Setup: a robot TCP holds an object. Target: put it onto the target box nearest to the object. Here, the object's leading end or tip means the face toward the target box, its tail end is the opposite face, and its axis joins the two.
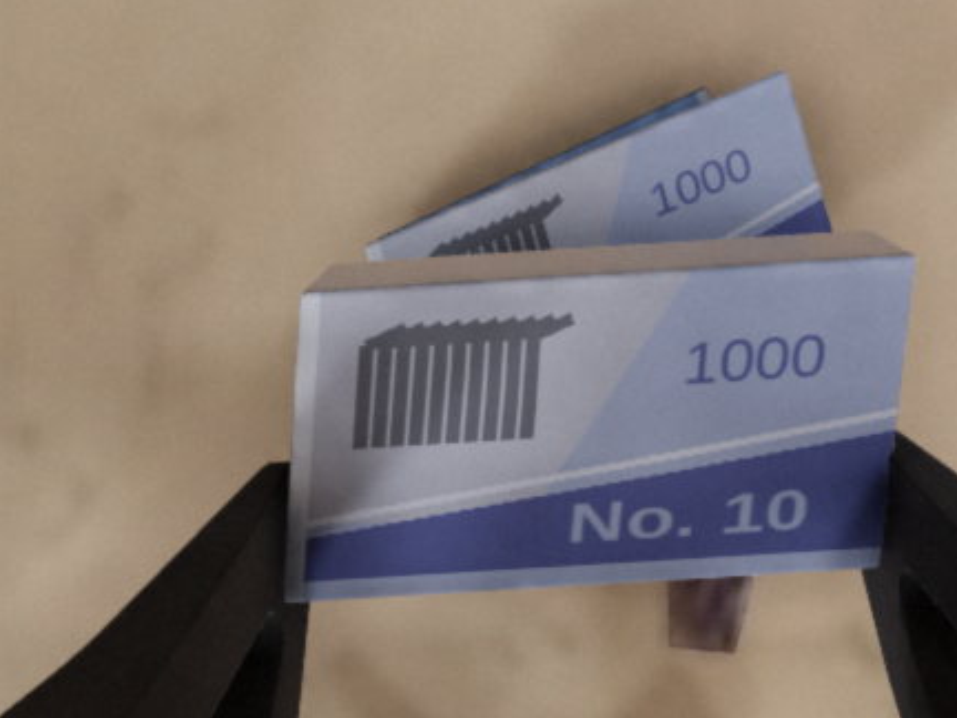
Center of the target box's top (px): [603, 276]
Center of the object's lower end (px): [585, 388]
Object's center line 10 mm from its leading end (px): [590, 422]
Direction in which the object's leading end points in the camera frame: [-0.01, -0.14, 0.99]
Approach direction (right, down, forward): [0.02, 0.02, 1.00]
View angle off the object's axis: 20.2°
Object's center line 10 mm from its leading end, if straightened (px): [587, 407]
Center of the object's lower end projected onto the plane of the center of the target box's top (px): [582, 359]
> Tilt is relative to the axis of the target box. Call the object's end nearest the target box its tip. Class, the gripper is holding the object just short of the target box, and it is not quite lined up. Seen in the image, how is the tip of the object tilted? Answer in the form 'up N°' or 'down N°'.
up 9.1°
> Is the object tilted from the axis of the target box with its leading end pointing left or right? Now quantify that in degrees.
Left, 1.6°
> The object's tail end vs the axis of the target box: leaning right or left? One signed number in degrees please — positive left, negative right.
-1.6
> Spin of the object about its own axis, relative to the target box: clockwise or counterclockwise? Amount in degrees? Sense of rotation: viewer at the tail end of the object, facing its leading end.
Clockwise, 19.2°
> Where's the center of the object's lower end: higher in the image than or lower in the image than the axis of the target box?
Lower
